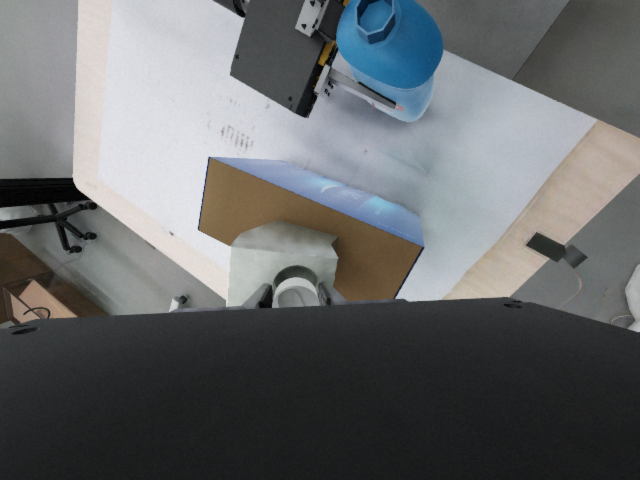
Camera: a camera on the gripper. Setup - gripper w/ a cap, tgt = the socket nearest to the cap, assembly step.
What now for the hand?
Tilt the cap's back end 2° farther from the camera, pivoting on its leading end. Move the cap 7.2 mm closer to the camera. Then slide it straight in.

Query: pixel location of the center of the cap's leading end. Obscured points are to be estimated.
(295, 297)

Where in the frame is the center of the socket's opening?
(296, 287)

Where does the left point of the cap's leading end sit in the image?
(274, 298)

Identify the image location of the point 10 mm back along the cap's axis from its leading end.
(296, 304)

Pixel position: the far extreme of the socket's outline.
(297, 308)

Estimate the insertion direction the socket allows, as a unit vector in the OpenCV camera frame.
[-0.12, -0.27, 0.96]

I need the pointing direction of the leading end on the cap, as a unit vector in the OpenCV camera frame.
[-0.10, -0.23, 0.97]

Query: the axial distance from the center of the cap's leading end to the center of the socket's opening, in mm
1.7 mm

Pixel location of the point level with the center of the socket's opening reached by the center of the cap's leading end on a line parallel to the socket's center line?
(295, 296)

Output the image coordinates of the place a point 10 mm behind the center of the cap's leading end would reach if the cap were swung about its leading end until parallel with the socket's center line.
(296, 304)
